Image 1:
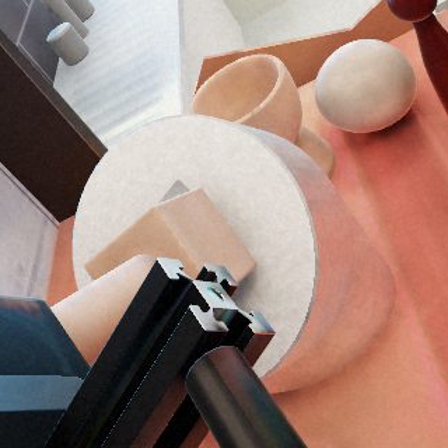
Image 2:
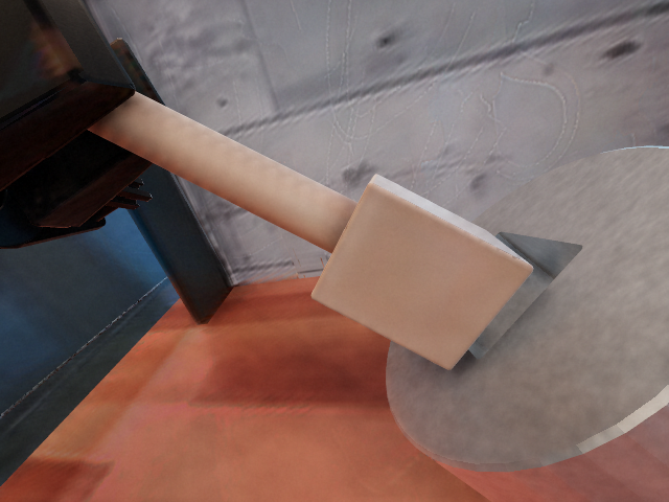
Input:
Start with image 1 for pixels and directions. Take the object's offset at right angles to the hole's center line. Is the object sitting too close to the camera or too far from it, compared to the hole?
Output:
Too close

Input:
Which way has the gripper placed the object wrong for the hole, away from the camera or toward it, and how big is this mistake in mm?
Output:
Toward the camera, 7.2 mm.

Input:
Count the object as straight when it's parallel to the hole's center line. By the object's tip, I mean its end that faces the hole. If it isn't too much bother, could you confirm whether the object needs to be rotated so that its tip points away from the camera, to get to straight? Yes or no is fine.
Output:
No

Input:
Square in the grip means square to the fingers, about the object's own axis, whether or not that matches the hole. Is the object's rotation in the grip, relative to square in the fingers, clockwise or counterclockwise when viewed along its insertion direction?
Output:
Clockwise

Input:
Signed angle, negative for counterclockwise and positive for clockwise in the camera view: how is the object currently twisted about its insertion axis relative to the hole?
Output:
13°

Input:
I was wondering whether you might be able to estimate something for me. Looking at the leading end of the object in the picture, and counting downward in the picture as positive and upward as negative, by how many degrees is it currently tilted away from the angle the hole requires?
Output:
-10°

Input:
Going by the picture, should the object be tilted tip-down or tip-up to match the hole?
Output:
tip-down

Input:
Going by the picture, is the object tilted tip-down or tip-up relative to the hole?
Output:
tip-up
